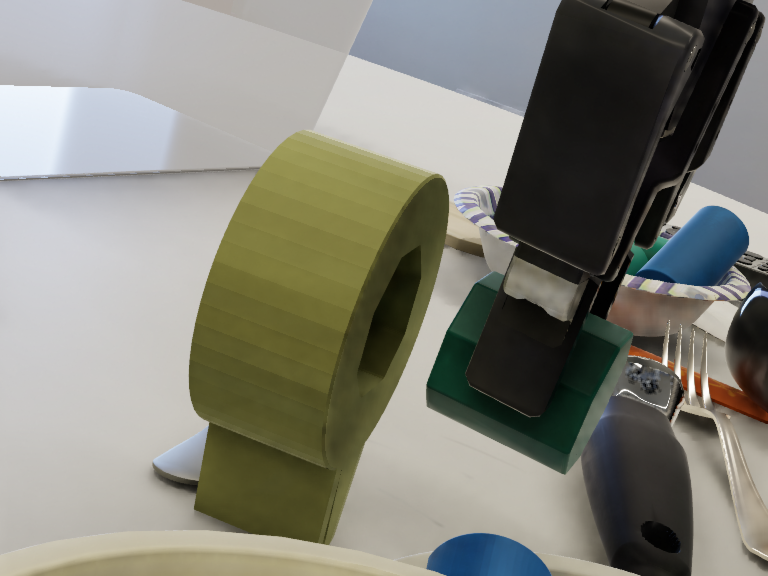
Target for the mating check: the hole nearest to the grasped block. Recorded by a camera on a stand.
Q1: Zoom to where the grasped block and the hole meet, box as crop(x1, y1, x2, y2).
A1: crop(290, 110, 670, 490)
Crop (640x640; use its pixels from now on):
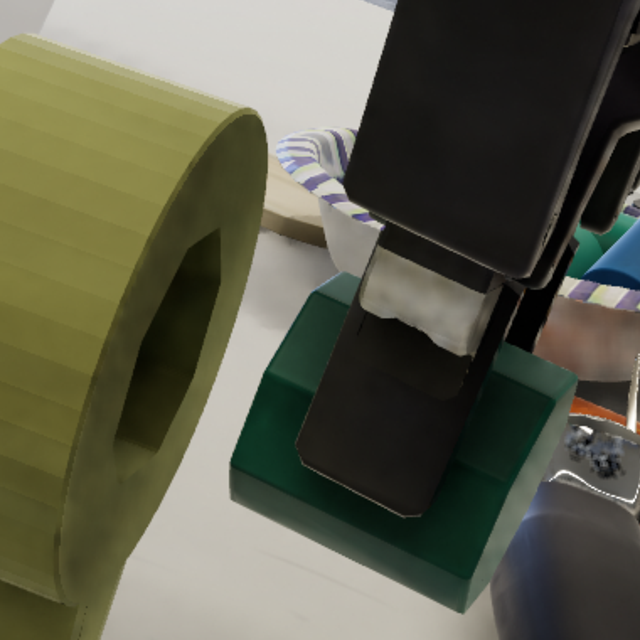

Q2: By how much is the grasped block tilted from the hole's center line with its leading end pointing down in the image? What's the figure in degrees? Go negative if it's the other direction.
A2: -5

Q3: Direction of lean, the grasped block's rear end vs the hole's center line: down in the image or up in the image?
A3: down

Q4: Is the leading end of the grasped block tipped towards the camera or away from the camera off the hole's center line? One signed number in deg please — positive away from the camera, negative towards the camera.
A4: 1

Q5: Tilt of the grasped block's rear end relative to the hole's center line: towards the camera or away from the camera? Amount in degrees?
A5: 1 degree towards

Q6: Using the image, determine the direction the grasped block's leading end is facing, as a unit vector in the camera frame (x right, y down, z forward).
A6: [-0.88, -0.41, 0.24]

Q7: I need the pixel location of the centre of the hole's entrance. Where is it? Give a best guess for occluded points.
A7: (169, 360)

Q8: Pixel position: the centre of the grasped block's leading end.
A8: (282, 387)

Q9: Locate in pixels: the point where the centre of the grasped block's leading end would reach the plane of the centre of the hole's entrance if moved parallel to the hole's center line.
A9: (173, 346)

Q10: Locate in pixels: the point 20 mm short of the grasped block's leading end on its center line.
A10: (399, 442)

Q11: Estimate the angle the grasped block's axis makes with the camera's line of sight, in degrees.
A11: 79

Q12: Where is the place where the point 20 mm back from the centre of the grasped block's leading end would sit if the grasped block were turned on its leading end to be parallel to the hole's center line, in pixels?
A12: (404, 432)

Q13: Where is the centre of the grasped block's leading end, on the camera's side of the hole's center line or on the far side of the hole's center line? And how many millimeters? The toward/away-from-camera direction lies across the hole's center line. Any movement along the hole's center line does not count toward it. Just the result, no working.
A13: 0.6 mm to the camera's side

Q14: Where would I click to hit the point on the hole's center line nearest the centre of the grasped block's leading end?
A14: (278, 400)
